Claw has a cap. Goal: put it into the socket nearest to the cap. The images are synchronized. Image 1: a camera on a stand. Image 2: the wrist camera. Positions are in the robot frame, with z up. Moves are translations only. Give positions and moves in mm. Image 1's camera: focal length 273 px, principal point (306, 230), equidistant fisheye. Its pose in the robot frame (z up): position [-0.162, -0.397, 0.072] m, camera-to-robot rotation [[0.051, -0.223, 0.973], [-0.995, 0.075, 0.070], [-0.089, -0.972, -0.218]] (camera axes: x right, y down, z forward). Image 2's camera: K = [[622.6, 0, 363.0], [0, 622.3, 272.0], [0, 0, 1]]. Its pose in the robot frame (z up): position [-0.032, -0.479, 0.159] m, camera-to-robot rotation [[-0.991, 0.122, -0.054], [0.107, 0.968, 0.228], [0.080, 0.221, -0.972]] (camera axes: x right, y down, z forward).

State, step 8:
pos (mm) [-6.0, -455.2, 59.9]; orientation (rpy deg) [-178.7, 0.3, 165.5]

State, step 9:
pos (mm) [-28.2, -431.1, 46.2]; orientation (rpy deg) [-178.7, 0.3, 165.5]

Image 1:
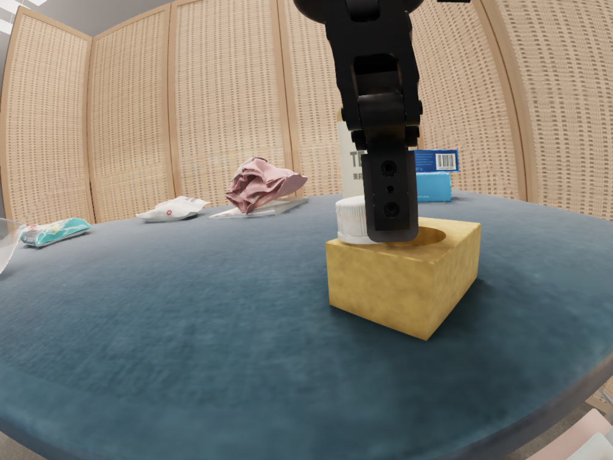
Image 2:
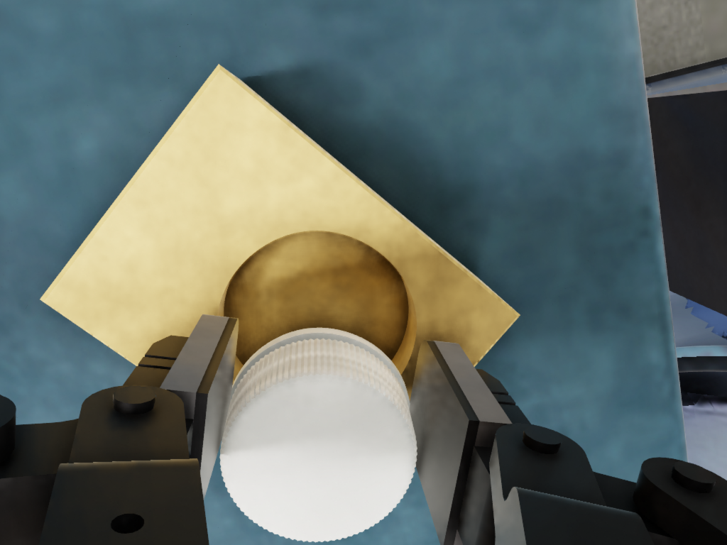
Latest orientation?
[-178.7, 0.3, 165.5]

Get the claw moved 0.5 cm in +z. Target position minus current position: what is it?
[0.0, 0.0, 5.0]

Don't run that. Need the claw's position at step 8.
[-6.0, -455.2, 59.9]
